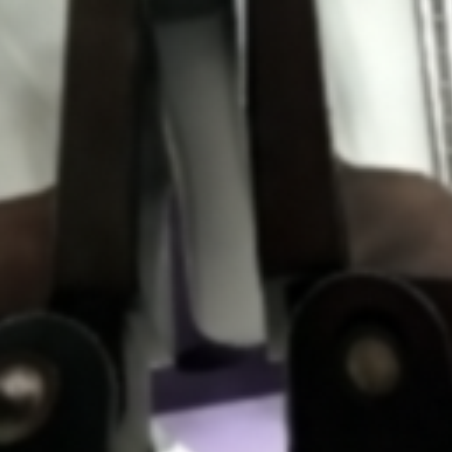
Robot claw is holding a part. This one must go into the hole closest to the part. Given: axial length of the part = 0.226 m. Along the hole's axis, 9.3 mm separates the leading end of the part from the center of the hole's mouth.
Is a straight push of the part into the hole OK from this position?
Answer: No. Tilt the part's tail end 11° left and 3° up in the image, pivoting on its leading end. Move the part 9 mm left. Then push it straight in.
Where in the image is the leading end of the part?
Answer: (247, 337)
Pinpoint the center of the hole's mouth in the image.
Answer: (217, 355)
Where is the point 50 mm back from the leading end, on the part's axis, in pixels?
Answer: (232, 239)
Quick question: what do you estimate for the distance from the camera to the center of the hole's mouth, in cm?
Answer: 20.3 cm
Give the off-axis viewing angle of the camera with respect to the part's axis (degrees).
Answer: 18°
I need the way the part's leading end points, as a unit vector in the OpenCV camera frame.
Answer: [0.05, 0.61, 0.79]
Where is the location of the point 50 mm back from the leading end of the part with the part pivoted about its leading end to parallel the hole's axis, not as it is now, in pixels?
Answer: (176, 230)
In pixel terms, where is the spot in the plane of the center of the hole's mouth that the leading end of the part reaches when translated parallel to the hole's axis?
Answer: (257, 352)
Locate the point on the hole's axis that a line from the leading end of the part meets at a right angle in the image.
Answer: (205, 340)
